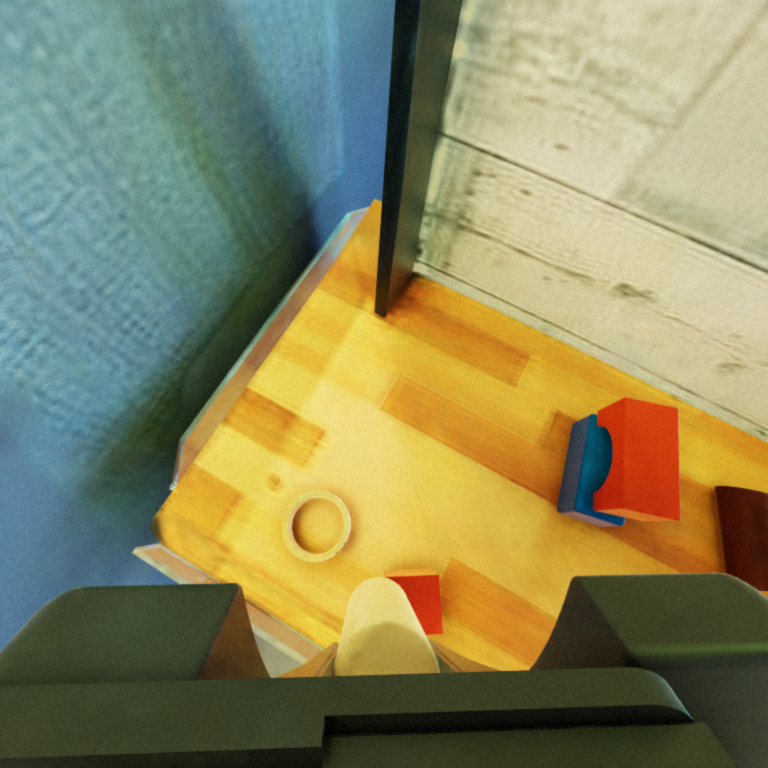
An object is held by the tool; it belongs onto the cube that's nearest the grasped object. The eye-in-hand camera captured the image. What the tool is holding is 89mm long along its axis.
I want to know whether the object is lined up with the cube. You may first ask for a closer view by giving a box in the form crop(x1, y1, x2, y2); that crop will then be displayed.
crop(280, 470, 500, 690)
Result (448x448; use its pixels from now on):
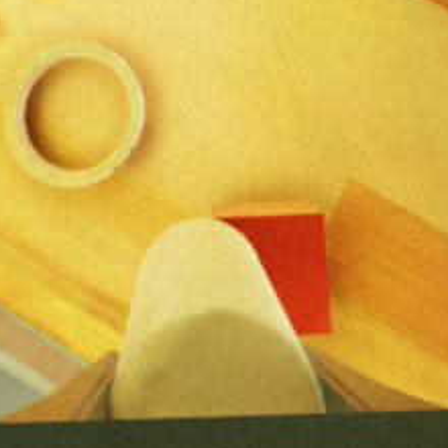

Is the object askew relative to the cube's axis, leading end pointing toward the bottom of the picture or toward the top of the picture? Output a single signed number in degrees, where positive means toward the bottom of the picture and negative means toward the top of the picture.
-1.0

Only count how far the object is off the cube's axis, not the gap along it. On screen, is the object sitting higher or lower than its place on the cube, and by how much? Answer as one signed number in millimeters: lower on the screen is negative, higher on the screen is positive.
+2.0 mm

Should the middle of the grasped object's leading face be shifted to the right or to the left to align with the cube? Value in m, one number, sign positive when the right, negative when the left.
0.0189

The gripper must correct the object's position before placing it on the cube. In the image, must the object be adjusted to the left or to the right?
To the right

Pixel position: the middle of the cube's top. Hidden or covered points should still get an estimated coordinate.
(272, 275)

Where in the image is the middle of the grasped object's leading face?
(200, 286)

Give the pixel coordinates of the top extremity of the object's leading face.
(200, 217)

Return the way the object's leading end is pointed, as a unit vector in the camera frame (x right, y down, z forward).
[-0.04, 0.30, 0.95]

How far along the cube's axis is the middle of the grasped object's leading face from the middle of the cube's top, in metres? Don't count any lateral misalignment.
Can't tell exactly from nearly end-on: about 0.0130 to 0.0380 m. A look from the side would settle it.

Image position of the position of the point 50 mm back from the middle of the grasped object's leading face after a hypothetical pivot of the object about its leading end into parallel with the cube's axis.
(204, 342)

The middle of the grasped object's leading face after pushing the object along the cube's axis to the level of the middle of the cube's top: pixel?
(199, 267)
